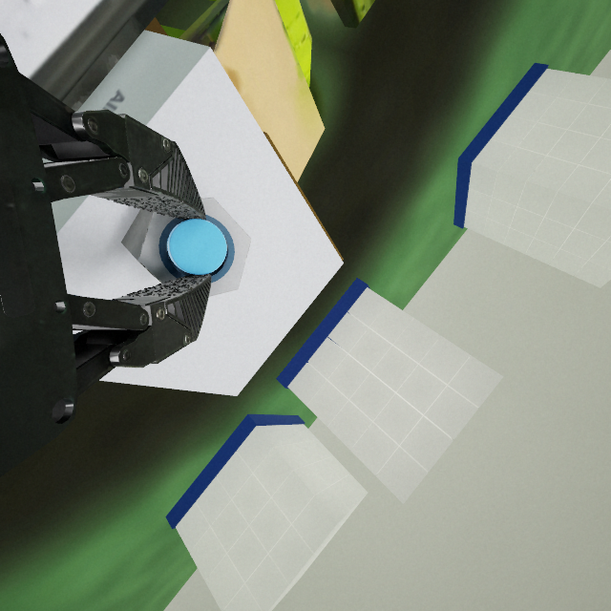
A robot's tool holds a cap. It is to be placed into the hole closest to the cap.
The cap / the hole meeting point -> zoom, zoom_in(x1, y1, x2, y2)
zoom_in(140, 190, 250, 300)
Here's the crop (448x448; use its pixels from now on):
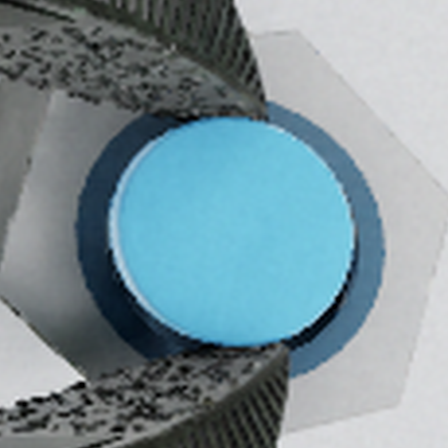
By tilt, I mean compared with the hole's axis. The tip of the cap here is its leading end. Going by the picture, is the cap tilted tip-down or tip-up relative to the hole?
tip-up
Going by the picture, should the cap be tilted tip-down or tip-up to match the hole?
tip-down
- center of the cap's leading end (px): (228, 234)
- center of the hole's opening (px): (237, 241)
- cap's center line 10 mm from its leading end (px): (235, 233)
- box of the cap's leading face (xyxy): [110, 121, 338, 343]
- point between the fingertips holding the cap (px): (241, 233)
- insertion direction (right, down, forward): [-0.37, 0.00, 0.93]
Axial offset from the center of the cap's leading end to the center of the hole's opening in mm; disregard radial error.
Unclear when looking along the axis: about 0 to 19 mm. A look from the side would help.
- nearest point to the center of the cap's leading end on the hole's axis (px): (240, 230)
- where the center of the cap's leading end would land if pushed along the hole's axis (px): (225, 244)
